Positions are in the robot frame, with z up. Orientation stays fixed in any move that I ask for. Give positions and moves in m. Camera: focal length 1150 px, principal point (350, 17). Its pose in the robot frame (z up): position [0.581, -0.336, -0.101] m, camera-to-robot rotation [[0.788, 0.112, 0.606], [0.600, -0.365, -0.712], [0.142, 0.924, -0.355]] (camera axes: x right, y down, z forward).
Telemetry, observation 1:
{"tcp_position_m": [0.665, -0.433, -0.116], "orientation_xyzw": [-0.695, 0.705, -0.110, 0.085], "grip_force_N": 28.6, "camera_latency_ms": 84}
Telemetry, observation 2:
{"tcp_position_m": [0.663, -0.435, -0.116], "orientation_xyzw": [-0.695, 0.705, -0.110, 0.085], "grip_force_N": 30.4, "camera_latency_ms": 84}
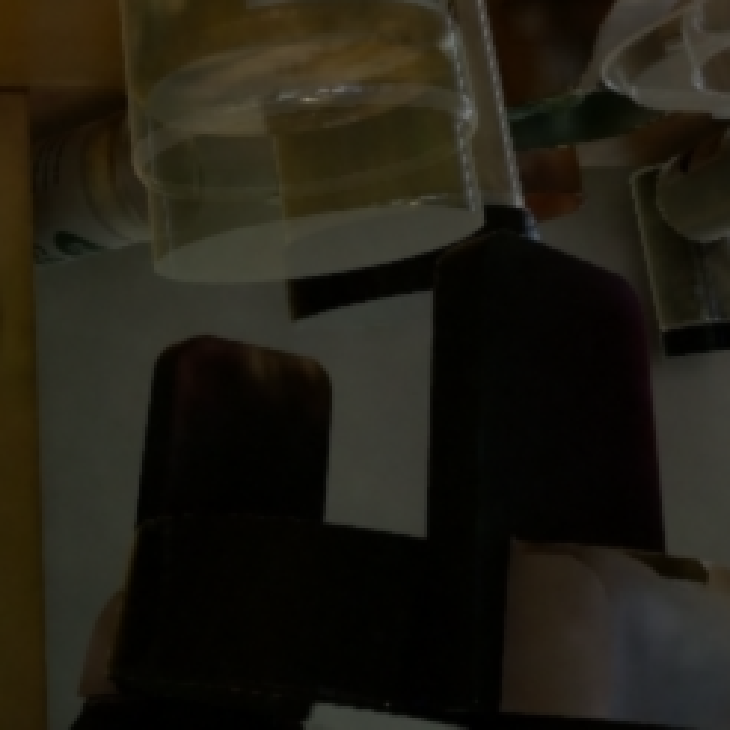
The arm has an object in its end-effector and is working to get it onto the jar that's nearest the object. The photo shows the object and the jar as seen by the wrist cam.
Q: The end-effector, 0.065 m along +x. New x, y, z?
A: [0.728, -0.435, -0.116]
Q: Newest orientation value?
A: [-0.695, 0.705, -0.110, 0.085]
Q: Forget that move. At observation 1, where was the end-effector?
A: [0.665, -0.433, -0.116]
